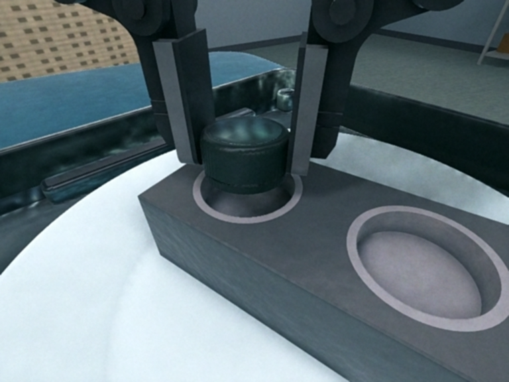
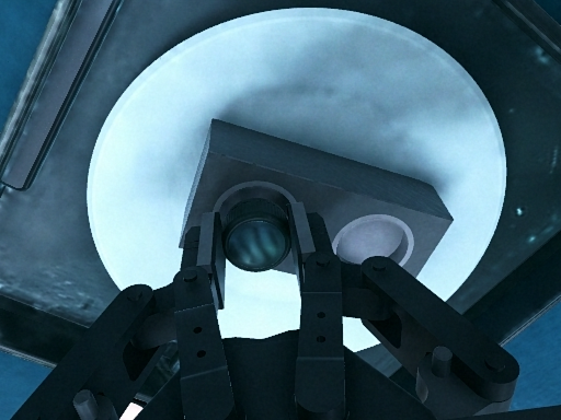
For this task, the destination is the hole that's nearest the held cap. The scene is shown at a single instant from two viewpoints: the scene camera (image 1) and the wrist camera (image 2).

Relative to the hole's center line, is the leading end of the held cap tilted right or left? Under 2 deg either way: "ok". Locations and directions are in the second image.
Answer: ok
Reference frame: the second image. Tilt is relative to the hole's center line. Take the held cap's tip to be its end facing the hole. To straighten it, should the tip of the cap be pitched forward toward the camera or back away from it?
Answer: The tip should be pitched forward toward the camera.
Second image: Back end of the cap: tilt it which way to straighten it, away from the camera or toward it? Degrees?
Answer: Away from the camera, 5°
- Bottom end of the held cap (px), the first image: (245, 171)
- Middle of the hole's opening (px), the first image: (247, 183)
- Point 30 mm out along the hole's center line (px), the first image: (243, 103)
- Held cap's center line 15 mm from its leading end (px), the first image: (245, 131)
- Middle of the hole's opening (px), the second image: (256, 219)
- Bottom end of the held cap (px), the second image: (255, 226)
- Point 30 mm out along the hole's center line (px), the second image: (258, 261)
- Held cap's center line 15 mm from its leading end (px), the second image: (256, 244)
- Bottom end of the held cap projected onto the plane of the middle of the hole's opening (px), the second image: (255, 219)
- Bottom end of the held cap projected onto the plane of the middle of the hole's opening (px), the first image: (246, 183)
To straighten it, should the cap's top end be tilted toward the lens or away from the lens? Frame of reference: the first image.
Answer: Toward the lens, 5 degrees.
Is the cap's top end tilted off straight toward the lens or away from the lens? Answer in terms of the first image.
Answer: Away from the lens, 5 degrees.
